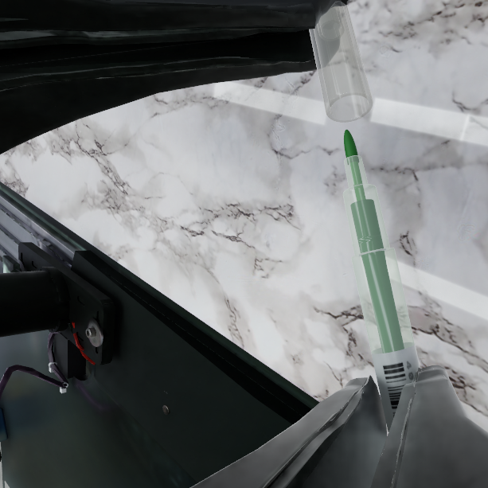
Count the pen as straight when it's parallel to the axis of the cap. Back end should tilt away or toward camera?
toward

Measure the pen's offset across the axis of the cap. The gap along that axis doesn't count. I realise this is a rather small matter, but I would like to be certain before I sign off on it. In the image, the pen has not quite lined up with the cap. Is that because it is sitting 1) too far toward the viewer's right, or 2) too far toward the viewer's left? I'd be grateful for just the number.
2

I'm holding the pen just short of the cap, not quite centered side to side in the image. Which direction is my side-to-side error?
Leftward.

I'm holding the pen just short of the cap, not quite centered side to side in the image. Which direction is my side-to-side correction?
Rightward.
